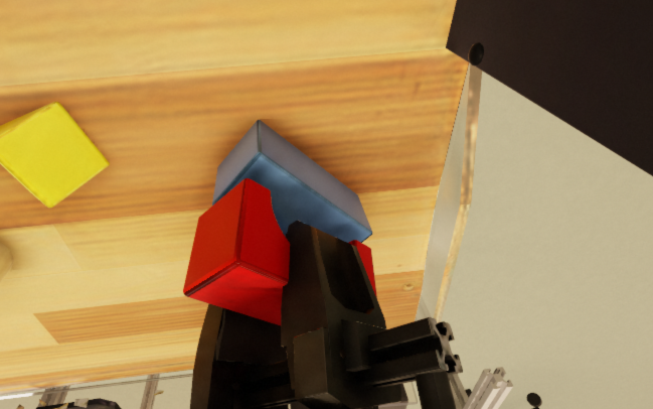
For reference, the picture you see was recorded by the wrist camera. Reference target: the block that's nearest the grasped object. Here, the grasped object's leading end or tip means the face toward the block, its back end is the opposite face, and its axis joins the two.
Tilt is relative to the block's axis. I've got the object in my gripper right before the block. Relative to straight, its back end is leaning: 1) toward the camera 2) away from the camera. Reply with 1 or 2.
2
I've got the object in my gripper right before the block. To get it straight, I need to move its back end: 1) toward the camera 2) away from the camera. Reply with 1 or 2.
1
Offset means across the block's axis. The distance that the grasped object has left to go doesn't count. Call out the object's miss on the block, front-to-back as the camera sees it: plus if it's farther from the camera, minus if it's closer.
-1 mm
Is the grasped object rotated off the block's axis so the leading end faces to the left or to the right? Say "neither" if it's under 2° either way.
right
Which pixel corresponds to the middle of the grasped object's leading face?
(290, 234)
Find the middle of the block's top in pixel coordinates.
(297, 221)
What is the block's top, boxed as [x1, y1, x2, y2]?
[210, 151, 375, 273]
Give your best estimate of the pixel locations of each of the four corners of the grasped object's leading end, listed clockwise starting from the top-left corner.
(197, 217), (246, 176), (372, 248), (319, 273)
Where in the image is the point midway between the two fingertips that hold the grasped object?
(286, 251)
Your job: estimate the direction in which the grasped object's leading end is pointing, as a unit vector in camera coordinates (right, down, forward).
[0.01, -0.81, 0.58]
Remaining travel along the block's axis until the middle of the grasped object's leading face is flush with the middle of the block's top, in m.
0.008 m
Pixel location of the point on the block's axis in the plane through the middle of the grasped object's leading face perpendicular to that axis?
(299, 235)
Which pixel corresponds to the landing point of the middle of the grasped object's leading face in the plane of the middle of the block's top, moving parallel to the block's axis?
(288, 219)
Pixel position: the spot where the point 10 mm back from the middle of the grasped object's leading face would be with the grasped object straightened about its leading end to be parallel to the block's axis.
(292, 252)
